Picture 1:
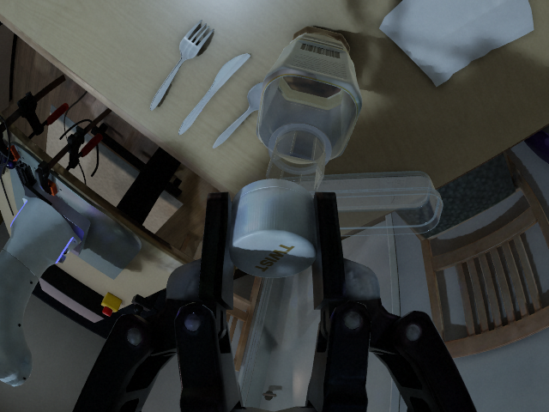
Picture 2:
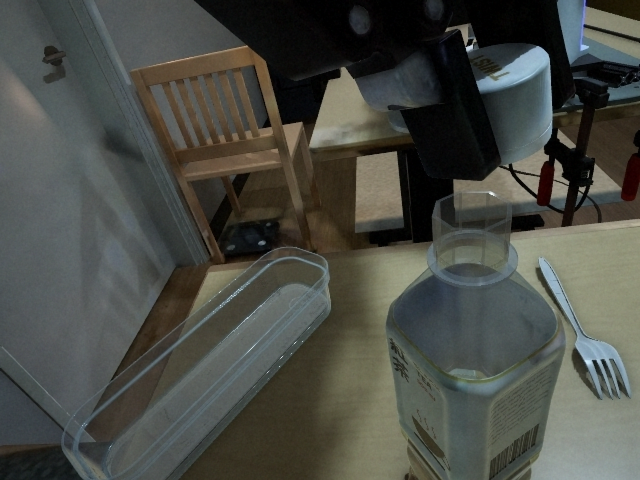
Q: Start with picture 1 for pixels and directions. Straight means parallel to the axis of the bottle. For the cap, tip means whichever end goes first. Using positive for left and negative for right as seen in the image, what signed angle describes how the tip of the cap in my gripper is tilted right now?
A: 10°
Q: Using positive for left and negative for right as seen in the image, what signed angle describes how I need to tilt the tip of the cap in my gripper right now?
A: -10°
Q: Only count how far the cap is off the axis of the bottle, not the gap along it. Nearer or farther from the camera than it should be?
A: nearer
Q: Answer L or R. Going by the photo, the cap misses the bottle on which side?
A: L
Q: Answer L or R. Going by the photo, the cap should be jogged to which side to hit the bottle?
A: R
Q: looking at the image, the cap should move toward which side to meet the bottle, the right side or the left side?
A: the right side
